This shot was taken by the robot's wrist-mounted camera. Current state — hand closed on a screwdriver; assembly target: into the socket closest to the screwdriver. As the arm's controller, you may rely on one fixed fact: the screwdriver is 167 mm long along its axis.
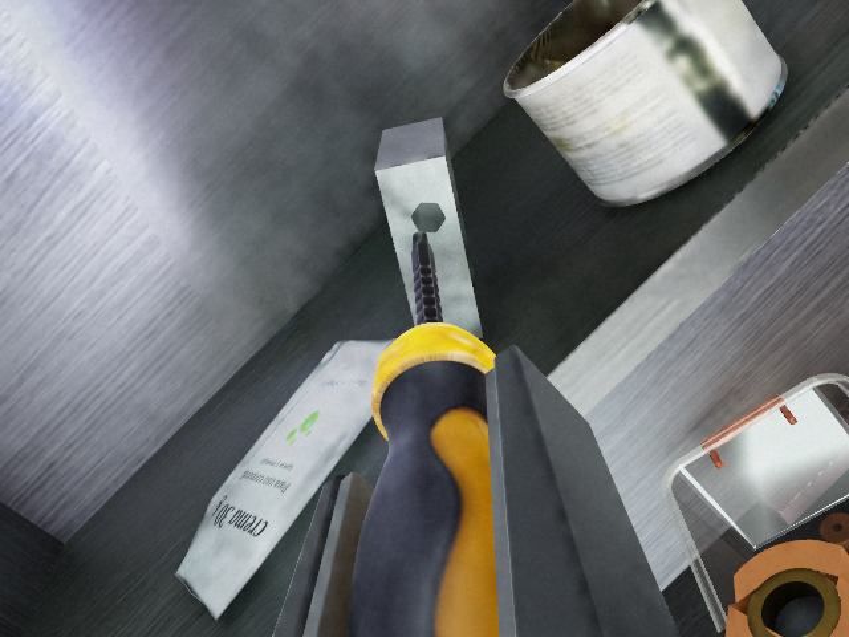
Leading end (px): (420, 232)
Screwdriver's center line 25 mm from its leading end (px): (424, 273)
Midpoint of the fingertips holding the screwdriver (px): (453, 464)
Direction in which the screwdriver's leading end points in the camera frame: [-0.05, -0.52, 0.86]
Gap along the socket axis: 4.7 mm
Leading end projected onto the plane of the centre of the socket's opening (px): (420, 226)
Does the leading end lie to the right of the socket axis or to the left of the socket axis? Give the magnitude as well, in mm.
2.4 mm left
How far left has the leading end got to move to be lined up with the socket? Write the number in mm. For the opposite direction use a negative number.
-2.4
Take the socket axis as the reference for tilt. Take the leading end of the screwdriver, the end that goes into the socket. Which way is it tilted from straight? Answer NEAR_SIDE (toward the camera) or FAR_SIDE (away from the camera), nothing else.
NEAR_SIDE
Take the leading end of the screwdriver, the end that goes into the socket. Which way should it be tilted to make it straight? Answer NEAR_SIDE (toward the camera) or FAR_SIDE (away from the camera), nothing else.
FAR_SIDE
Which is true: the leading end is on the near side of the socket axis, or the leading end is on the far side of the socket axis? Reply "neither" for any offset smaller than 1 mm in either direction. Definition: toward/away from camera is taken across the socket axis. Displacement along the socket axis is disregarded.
Far side
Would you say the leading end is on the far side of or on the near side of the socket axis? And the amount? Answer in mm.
2.8 mm to the far side
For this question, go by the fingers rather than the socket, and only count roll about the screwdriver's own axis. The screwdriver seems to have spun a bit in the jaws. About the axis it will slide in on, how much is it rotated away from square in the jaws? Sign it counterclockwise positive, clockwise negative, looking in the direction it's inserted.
-29°
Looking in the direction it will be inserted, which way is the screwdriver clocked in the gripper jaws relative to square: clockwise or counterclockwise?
Clockwise
